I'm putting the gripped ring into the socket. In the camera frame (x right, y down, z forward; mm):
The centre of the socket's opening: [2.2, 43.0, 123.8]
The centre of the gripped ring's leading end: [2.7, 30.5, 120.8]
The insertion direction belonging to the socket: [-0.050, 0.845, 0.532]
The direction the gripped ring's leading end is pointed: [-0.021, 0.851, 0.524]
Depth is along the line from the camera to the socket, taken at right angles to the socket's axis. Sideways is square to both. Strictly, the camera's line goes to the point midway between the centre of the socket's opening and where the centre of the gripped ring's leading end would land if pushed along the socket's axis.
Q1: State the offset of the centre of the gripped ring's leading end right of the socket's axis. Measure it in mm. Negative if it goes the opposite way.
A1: -1

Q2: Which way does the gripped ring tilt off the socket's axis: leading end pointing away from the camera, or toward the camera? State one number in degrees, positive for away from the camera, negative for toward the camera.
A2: 0

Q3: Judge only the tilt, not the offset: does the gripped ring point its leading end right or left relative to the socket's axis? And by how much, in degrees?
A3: right, 2 degrees

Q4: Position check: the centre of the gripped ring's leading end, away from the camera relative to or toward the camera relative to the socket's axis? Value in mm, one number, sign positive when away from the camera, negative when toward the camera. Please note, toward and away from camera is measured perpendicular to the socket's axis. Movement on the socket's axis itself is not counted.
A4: 4
